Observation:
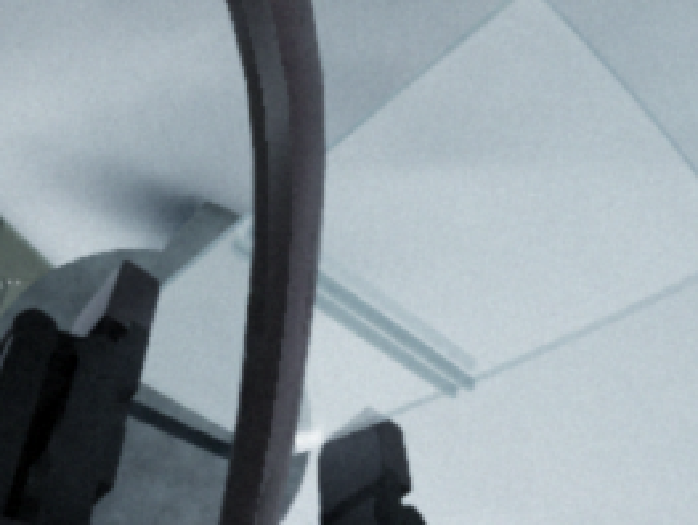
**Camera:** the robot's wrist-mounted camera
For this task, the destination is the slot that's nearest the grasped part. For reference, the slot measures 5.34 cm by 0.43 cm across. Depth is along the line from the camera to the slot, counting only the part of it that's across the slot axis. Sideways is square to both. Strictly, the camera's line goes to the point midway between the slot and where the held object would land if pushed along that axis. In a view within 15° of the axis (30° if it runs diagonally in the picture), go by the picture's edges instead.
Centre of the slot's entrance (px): [149, 416]
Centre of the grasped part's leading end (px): [191, 406]
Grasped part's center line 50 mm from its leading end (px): [343, 322]
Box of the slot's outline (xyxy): [52, 365, 243, 464]
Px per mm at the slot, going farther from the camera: 3.7
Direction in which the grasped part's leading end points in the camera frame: [-0.54, 0.39, 0.75]
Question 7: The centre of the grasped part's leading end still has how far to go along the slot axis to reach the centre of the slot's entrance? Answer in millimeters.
Unclear at this size: roughly 19 to 39 mm. A closer look would settle it.
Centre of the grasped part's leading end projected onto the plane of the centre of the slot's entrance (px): [153, 425]
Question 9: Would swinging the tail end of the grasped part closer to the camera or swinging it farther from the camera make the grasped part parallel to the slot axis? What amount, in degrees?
Closer, 16°
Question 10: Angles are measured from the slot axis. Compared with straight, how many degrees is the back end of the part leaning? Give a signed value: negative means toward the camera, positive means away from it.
+16°
